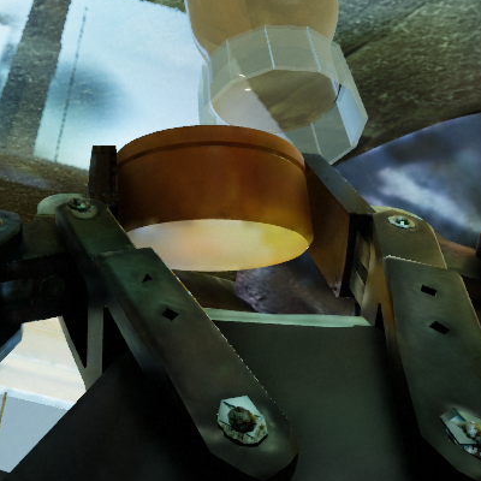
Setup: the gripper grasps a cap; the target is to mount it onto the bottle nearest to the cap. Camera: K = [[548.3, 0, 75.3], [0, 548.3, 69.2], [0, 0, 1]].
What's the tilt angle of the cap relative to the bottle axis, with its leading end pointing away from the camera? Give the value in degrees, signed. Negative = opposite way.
-17.3

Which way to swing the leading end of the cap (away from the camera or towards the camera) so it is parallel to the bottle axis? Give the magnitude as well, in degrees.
Away, 17.3°
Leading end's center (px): (203, 166)
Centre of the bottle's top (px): (280, 127)
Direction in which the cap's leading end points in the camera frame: [0.06, -0.83, 0.55]
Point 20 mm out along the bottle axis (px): (291, 178)
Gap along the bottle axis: 15 mm
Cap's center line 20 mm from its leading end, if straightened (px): (207, 224)
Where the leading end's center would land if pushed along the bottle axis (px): (201, 128)
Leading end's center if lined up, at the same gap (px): (288, 165)
